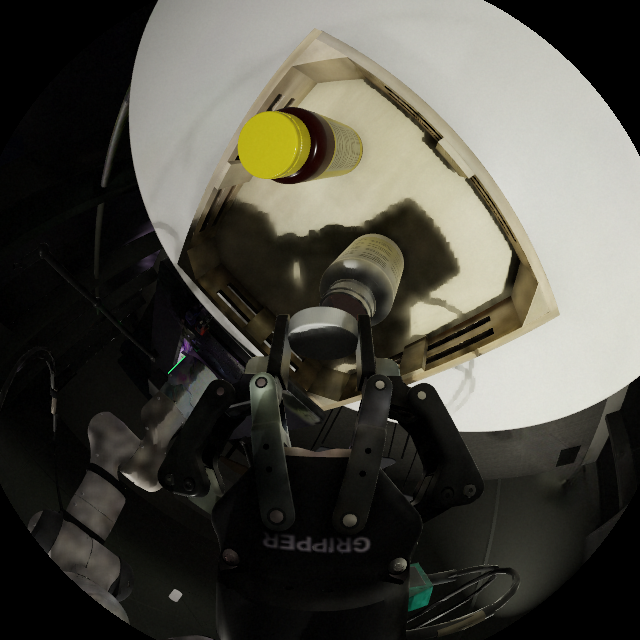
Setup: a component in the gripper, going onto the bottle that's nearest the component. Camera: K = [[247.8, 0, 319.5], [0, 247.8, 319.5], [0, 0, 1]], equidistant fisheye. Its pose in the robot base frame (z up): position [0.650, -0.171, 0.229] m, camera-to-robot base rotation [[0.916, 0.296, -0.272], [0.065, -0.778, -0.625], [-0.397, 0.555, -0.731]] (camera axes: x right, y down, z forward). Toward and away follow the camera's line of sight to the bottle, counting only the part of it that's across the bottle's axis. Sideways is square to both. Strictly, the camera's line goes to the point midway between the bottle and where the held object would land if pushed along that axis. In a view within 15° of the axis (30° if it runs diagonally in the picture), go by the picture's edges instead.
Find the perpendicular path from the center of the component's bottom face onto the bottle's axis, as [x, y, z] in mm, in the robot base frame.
[4.2, -5.4, 0.0]
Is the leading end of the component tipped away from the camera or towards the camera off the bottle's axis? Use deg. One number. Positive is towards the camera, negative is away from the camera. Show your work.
Leading end at (323, 328)
10 mm back along its center line: (322, 343)
If it were straight, that would be at (316, 338)
The difference has a component of 1.9 px away from the camera
At about 1.24 px/mm, that's 1.9 / 1.24 = 1.5 mm
Its tail end leans asin(1.5 / 10) = 9° that way, so its leading end points towards the camera
=> 9
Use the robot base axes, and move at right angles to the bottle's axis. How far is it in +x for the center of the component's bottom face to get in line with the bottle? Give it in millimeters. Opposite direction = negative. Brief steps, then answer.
Move right ≈ 5.8 mm, along [0.94, -0.33, 0.00]
Move away from the camera ≈ 3.7 mm, along [-0.33, -0.94, 0.00]
x: 5.8 × 0.94 + 3.7 × -0.33 = 4.2 mm
=> 4.2
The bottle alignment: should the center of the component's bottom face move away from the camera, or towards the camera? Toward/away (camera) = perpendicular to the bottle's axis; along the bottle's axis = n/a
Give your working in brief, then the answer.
Leading end at (323, 328), bottle at (343, 315)
Gap along the axis ≈ 23.8 mm
Pushed straight on, it lands at (337, 306)
Its miss has a component of 4.4 px towards the camera
Scale that way ≈ 1.2 px/mm
Offset = 4.4 / 1.2 = 3.7 mm
=> away
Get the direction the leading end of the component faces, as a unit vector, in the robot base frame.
[-0.35, 0.28, -0.89]
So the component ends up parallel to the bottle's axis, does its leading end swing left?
no
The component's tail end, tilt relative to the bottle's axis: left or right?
right
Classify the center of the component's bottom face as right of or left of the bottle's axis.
left
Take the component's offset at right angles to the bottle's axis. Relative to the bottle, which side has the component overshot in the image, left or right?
Left
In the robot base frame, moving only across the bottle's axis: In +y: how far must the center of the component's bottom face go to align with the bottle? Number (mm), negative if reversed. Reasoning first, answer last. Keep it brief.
Move right ≈ 5.8 mm, along [0.94, -0.33, 0.00]
Move away from the camera ≈ 3.7 mm, along [-0.33, -0.94, 0.00]
y: 5.8 × -0.33 + 3.7 × -0.94 = -5.4 mm
=> -5.4
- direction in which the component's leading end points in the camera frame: [0.06, -0.82, 0.57]
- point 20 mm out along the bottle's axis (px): (332, 333)
